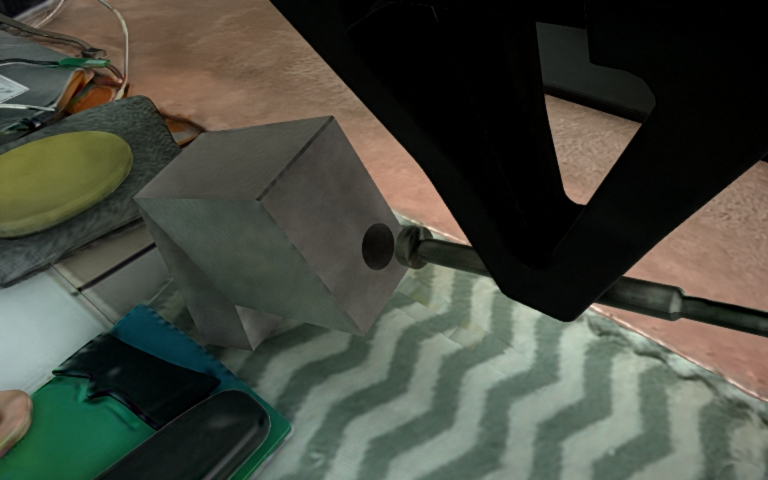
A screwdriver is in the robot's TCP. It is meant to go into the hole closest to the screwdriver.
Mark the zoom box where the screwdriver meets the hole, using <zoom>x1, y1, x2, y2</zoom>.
<zoom>350, 140, 530, 320</zoom>
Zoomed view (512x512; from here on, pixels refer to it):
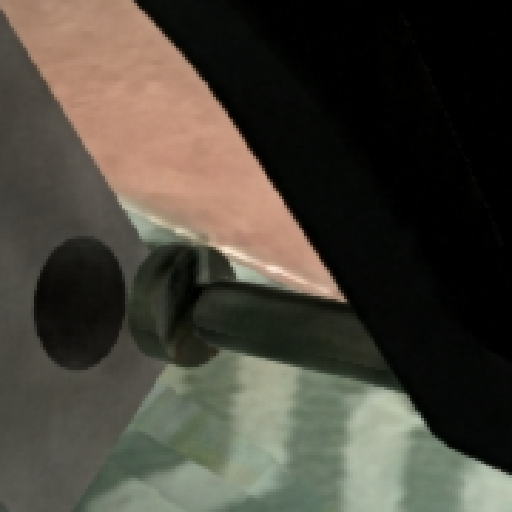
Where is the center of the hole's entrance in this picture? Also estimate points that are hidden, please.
(81, 303)
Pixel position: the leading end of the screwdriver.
(162, 299)
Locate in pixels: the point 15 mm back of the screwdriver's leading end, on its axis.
(306, 331)
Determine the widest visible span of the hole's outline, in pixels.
136
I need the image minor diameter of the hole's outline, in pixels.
92
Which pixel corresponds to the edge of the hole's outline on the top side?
(87, 235)
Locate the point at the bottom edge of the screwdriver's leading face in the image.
(153, 359)
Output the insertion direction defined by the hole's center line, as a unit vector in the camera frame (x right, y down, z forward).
[-0.74, -0.06, 0.67]
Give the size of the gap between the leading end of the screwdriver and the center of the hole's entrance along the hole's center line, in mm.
7
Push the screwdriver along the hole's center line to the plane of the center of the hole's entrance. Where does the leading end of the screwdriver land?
(101, 294)
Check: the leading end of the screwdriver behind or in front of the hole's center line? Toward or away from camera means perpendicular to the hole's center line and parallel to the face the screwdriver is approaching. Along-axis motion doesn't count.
Behind
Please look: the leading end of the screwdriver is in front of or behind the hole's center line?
Behind
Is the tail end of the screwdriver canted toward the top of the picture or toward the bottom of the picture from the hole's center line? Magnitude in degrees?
5.6° down
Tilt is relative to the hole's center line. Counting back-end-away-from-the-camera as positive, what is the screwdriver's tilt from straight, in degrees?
-2.1 degrees
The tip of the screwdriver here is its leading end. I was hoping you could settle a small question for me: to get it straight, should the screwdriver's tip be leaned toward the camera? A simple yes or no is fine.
Yes
